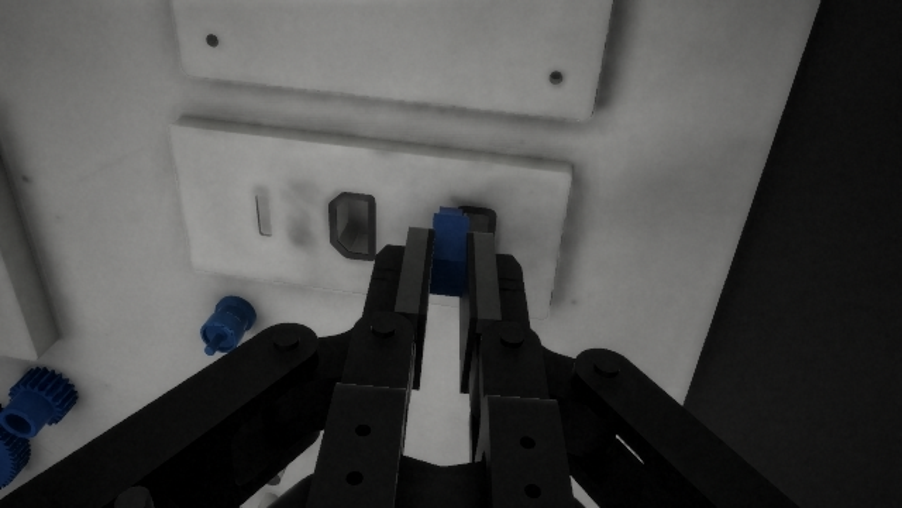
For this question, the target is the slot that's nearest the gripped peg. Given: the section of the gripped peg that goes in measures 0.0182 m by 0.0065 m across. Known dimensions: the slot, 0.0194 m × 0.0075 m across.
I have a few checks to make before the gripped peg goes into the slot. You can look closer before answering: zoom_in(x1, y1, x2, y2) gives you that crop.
zoom_in(350, 130, 580, 360)
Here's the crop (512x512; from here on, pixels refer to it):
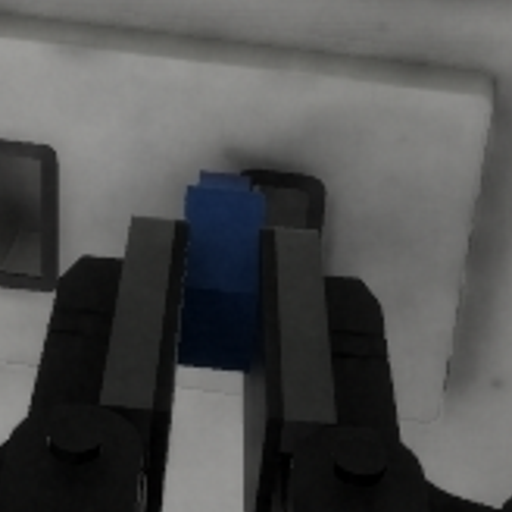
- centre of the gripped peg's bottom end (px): [217, 239]
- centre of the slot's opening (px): [275, 251]
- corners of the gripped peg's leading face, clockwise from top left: [199, 170], [250, 175], [235, 306], [186, 301]
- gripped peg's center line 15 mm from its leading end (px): [216, 287]
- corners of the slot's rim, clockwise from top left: [252, 183], [309, 190], [296, 315], [242, 308]
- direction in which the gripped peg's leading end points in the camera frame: [0.00, -0.40, 0.92]
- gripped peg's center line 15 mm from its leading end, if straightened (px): [197, 303]
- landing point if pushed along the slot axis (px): [225, 214]

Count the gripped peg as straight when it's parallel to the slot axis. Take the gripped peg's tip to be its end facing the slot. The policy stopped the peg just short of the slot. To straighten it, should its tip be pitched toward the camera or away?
Its tip should be pitched toward the camera.

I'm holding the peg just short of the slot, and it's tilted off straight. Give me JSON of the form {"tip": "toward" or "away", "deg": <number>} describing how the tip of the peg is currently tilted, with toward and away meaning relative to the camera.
{"tip": "away", "deg": 10}

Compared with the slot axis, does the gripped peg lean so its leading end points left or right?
left

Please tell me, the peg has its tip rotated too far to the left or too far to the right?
Too far to the left.

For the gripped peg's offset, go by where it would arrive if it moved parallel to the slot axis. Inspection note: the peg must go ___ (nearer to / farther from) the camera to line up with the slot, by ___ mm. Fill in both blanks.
Farther from, 3.3 mm

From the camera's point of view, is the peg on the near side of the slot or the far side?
The near side.

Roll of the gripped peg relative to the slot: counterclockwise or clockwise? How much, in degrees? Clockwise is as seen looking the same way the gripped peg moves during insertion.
2° clockwise

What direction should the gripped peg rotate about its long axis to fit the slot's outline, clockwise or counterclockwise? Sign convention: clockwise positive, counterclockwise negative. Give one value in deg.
-2
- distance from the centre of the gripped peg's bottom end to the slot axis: 0.83 cm
